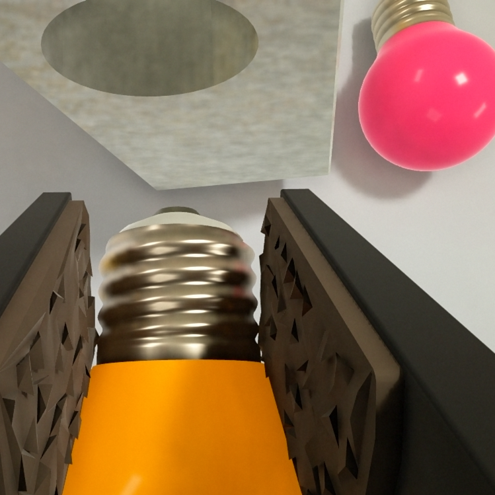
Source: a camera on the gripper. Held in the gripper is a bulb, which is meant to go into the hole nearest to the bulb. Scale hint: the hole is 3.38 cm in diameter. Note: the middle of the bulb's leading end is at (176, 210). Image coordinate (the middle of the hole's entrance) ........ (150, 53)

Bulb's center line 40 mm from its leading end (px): (180, 471)
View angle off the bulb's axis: 70°
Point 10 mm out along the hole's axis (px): (152, 113)
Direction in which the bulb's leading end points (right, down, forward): [-0.01, -0.97, 0.26]
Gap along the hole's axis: 0.0242 m
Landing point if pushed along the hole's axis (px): (172, 69)

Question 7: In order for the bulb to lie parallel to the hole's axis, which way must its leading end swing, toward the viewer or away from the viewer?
Toward

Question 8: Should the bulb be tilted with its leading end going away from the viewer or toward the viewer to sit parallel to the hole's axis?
Toward

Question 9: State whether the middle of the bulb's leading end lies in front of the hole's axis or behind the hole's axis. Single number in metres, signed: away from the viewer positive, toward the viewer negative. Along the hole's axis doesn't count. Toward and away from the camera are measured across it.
0.0059

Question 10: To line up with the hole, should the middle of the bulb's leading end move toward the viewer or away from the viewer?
Toward

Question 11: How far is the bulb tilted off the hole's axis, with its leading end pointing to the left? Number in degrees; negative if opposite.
-1
